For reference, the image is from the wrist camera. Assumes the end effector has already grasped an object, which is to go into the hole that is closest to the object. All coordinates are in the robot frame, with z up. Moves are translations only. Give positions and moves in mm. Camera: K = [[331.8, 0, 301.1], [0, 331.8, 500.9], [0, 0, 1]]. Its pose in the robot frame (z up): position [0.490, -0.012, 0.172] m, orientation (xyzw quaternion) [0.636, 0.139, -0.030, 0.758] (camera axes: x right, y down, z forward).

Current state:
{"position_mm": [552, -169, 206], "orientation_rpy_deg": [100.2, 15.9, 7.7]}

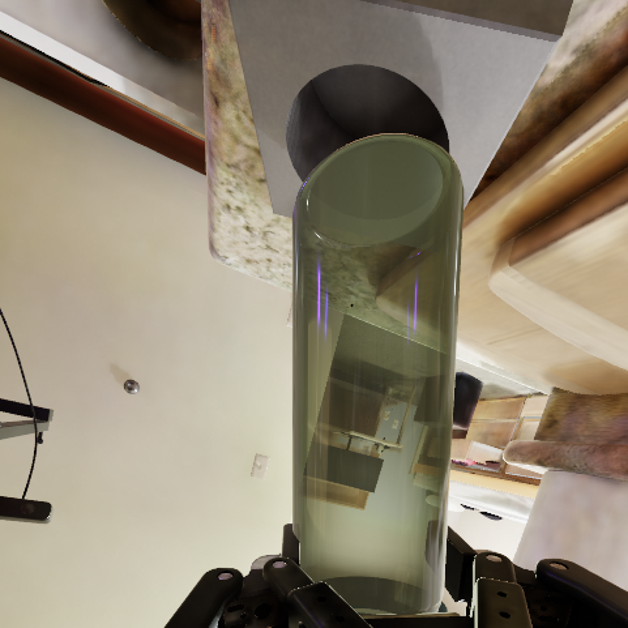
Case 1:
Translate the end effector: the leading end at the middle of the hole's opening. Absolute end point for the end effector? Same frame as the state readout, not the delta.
[545, -177, 187]
